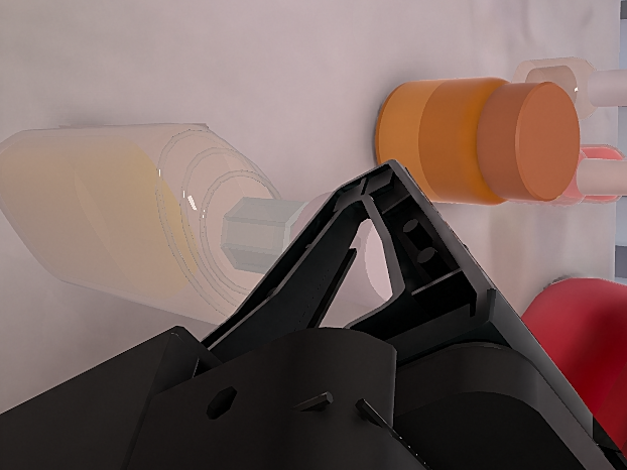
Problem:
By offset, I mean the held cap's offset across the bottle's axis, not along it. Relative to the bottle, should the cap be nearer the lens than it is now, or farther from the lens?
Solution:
Nearer
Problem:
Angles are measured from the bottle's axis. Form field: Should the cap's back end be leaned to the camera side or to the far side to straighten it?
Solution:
The back end should be leaned 10.4° to the far side.
